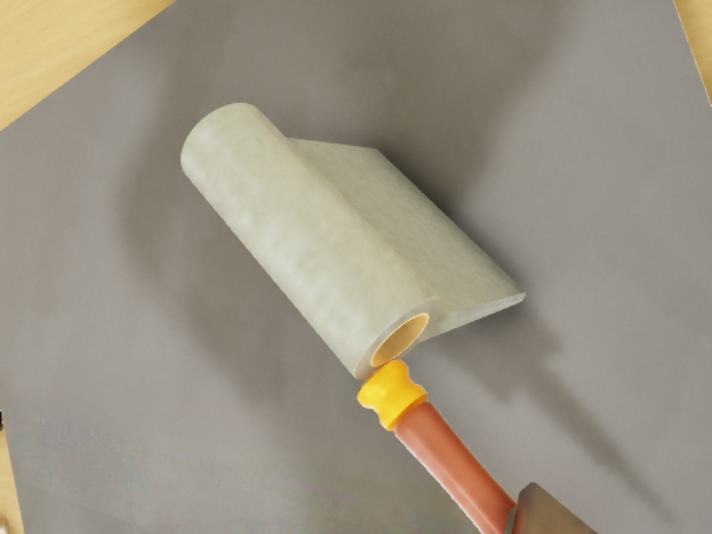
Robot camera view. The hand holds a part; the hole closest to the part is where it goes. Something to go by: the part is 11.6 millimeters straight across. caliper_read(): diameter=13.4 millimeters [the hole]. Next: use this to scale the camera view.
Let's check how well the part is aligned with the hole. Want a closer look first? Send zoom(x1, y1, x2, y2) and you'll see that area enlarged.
zoom(240, 220, 510, 490)
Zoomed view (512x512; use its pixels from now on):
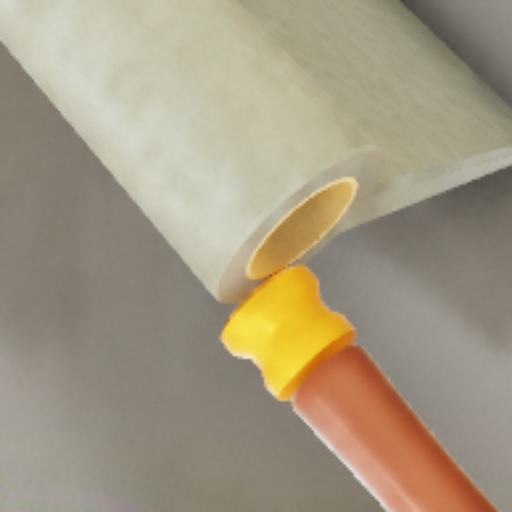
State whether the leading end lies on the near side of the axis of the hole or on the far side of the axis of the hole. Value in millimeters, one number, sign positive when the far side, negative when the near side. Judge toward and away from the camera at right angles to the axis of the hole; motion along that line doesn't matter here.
4.6
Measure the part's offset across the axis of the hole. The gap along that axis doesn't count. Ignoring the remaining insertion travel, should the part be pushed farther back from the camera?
No.
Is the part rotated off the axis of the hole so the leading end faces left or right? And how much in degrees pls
0°
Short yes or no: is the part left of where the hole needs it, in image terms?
Yes
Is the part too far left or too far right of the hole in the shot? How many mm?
Left, 7.9 mm
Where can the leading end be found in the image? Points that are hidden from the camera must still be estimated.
(260, 299)
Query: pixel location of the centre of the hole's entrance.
(302, 229)
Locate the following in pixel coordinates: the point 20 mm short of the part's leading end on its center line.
(393, 453)
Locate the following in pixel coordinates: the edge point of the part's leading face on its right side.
(302, 262)
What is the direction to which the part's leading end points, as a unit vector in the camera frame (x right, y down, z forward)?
[-0.63, -0.68, 0.37]
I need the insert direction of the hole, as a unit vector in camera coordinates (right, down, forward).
[-0.62, -0.68, 0.40]
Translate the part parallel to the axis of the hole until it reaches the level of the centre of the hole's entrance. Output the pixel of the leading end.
(252, 290)
